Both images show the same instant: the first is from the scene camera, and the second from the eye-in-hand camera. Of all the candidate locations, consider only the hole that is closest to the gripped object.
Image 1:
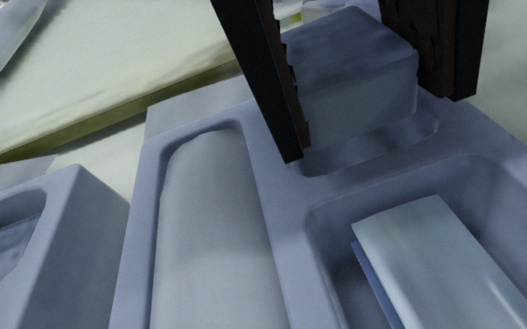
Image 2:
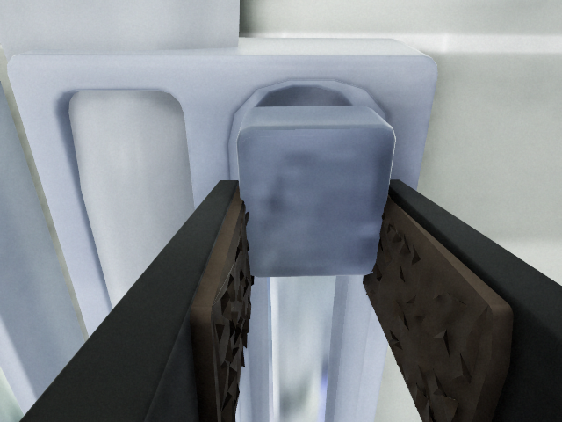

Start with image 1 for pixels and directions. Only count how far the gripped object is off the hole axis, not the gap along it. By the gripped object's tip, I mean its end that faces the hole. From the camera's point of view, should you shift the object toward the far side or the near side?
The near side
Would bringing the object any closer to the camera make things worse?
No
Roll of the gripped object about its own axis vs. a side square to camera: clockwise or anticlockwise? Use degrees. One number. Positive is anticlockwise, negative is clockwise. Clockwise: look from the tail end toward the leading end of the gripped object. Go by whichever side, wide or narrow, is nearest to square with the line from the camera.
+16.6
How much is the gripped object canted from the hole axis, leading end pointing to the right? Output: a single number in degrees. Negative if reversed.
-1.2
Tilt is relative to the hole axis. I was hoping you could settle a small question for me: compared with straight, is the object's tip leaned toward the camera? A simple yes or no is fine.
No
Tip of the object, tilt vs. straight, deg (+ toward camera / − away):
-2.3°
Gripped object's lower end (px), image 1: (338, 102)
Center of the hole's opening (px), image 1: (344, 114)
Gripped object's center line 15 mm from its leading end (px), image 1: (330, 52)
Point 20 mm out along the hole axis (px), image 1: (332, 46)
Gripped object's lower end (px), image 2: (306, 175)
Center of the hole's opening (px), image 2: (308, 176)
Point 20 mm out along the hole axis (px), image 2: (316, 213)
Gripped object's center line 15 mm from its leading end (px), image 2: (313, 206)
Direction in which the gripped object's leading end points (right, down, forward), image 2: [-0.02, -0.48, 0.88]
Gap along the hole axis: 3.5 mm
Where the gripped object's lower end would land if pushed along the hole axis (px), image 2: (305, 170)
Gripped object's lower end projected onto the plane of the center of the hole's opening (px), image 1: (340, 112)
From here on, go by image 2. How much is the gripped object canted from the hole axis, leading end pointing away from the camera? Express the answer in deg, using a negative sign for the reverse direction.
-2.6
